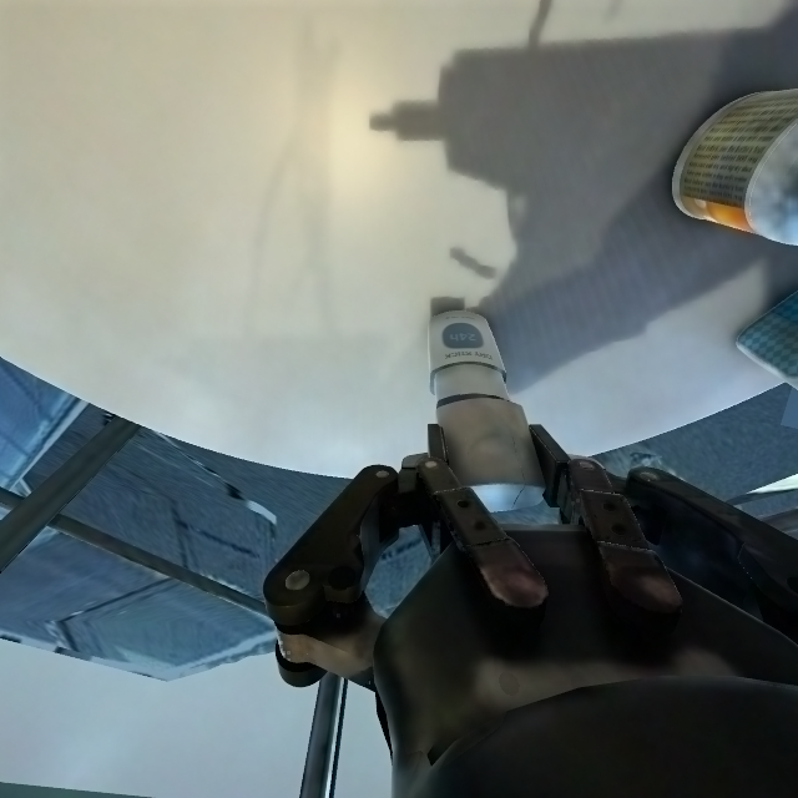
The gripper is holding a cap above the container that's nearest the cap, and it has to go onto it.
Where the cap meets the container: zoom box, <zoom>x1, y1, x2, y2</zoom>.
<zoom>360, 360, 550, 550</zoom>
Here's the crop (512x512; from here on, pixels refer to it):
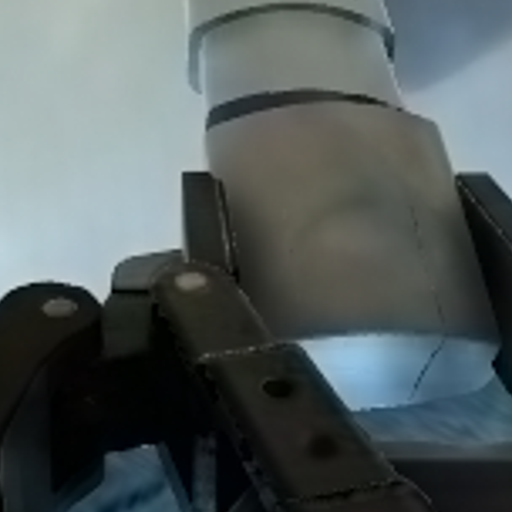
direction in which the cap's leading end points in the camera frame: [0.01, -0.75, 0.66]
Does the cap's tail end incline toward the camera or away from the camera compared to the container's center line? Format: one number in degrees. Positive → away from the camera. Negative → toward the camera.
+11
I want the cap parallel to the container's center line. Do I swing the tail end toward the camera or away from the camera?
toward
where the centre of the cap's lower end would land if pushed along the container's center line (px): (313, 138)
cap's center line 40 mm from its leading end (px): (351, 343)
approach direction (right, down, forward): [0.05, -0.62, 0.79]
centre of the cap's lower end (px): (316, 152)
